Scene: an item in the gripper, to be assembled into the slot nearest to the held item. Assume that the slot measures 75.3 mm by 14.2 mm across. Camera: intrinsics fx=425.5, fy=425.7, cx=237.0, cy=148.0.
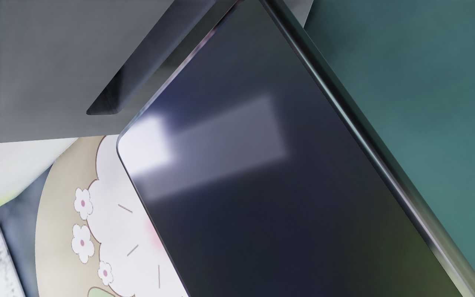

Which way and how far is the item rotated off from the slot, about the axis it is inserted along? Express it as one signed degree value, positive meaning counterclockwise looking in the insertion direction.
-1.9°
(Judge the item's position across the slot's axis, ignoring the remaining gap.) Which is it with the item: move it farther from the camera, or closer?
Move it farther from the camera, 3.8 mm.
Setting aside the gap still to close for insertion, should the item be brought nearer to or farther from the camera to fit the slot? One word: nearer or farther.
farther
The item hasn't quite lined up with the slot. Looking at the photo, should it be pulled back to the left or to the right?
It should be pulled back to the left.
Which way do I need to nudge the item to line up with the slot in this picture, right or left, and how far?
Left, 2.5 mm
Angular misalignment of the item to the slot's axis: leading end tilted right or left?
Left
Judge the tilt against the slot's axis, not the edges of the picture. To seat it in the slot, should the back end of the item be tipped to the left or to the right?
left
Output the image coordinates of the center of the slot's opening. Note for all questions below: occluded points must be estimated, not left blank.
(158, 46)
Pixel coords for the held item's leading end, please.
(181, 73)
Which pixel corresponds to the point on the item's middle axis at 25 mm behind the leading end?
(223, 144)
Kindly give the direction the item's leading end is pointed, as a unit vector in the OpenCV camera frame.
[-0.49, -0.83, 0.27]
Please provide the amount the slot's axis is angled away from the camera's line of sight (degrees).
58.3
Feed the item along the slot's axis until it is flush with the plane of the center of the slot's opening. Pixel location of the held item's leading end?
(162, 36)
